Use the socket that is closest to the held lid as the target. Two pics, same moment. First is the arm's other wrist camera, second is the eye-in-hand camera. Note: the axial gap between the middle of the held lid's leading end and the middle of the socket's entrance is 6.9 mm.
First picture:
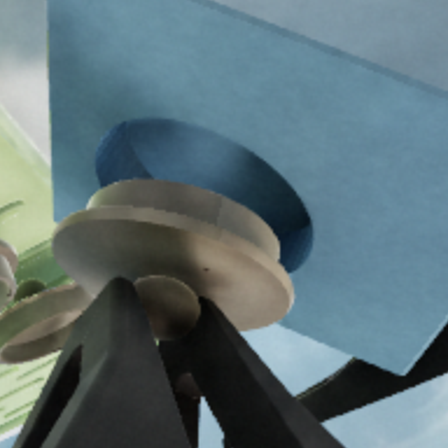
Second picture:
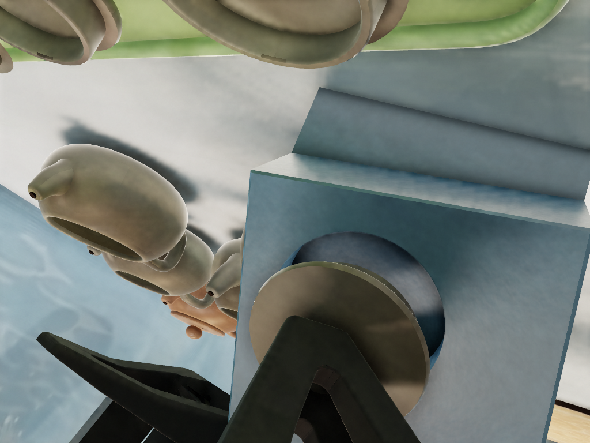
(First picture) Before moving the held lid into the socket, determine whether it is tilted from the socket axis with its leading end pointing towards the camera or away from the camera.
towards
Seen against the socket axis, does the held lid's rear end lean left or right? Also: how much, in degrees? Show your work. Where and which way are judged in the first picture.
Leading end at (183, 231)
20 mm back along its center line: (154, 329)
If it were straight, that would be at (133, 316)
The difference has a component of 24.5 px right
At about 5.79 px/mm, that's 24.5 / 5.79 = 4.2 mm
Its rear end leans asin(4.2 / 20) = 12° that way, so its leading end points left
=> 12° right
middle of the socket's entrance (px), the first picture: (200, 205)
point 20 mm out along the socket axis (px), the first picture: (152, 288)
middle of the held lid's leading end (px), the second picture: (349, 327)
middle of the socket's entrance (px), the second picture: (353, 318)
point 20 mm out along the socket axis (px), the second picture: (333, 349)
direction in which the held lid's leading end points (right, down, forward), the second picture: [0.42, -0.39, 0.82]
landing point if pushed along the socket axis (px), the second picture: (355, 317)
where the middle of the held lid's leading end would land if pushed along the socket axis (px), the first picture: (199, 203)
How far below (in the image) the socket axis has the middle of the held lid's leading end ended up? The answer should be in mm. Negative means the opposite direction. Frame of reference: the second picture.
-0.2
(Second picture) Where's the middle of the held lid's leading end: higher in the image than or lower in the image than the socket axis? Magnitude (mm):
0.2 mm higher
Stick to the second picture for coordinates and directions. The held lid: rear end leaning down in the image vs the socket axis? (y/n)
yes
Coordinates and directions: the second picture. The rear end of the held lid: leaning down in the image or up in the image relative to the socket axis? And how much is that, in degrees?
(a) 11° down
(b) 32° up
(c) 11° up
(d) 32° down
a
